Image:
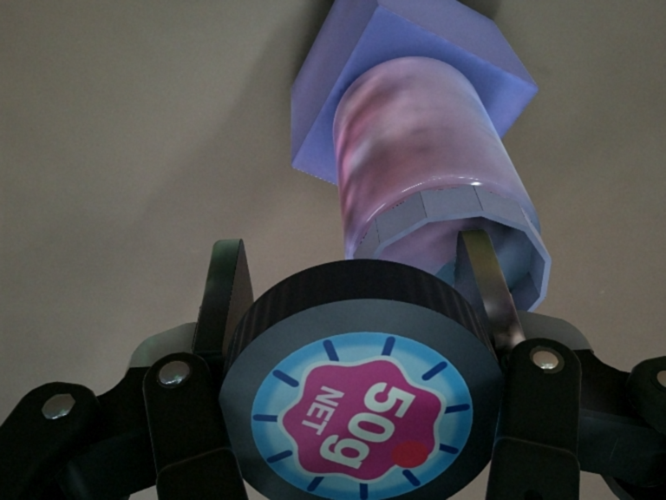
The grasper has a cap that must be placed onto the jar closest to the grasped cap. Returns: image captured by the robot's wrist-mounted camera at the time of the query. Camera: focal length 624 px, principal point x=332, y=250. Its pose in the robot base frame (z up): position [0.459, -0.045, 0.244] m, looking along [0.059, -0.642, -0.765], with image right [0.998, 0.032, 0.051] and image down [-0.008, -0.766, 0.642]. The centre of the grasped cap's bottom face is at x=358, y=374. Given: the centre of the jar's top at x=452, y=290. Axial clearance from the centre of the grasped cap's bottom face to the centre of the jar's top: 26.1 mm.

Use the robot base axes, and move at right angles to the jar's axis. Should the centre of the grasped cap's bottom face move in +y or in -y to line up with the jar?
-y

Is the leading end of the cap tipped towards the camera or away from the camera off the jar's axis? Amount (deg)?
away, 13°

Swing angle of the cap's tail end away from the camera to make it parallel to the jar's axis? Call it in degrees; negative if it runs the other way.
13

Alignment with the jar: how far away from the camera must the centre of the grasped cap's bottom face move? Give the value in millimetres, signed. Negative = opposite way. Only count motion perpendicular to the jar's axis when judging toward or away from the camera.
8.3

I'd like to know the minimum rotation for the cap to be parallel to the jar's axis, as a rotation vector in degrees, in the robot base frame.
[12, 2, 0]

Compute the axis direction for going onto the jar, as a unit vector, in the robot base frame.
[0.00, 0.00, -1.00]

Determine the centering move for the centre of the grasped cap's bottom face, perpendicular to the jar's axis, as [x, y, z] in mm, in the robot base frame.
[24.3, -2.6, 0.0]

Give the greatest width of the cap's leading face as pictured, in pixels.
265 px

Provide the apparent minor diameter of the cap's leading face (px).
211 px

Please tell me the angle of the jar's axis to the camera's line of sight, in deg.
46°

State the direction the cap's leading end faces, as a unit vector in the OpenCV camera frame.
[-0.02, -0.46, 0.89]

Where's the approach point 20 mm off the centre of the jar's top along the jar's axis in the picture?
x=471, y=356

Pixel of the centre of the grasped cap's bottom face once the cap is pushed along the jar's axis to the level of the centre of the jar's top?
x=349, y=283

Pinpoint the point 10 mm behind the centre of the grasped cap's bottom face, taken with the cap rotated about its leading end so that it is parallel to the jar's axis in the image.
x=363, y=417
